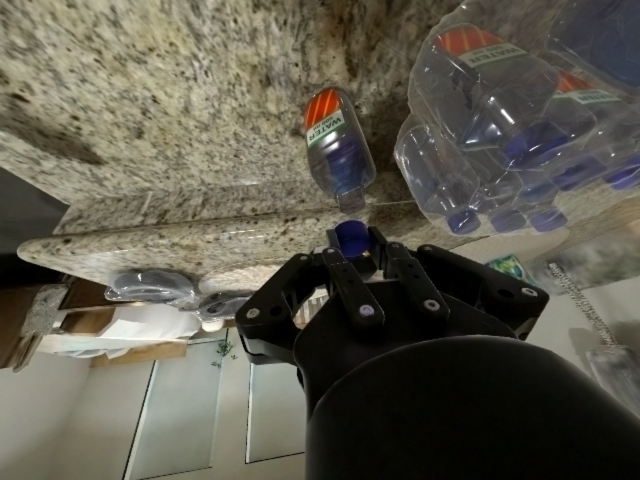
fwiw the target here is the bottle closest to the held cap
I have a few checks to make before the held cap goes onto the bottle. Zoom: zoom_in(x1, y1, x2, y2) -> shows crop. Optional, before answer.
zoom_in(300, 170, 400, 270)
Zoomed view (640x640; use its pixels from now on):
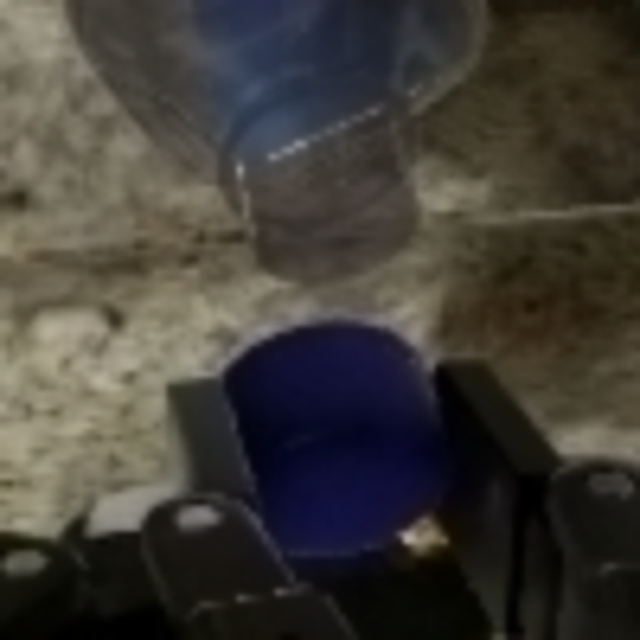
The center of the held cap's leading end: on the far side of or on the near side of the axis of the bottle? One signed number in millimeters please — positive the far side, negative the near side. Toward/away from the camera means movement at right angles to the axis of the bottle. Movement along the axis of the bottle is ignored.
0.4
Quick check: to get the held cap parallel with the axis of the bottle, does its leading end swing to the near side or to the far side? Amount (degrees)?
10° to the near side
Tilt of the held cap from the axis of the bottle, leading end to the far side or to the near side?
Far side
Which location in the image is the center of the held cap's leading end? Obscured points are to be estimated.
[317, 397]
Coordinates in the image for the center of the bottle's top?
[336, 232]
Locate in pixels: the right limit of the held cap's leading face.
[428, 370]
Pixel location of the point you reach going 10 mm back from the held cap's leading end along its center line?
[329, 452]
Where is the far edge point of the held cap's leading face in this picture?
[335, 461]
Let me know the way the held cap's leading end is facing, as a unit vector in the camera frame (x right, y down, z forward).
[-0.07, -0.77, 0.63]
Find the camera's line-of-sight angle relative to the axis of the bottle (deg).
53
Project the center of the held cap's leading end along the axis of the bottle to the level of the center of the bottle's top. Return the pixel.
[283, 248]
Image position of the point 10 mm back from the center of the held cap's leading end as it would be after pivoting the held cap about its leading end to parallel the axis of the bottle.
[331, 459]
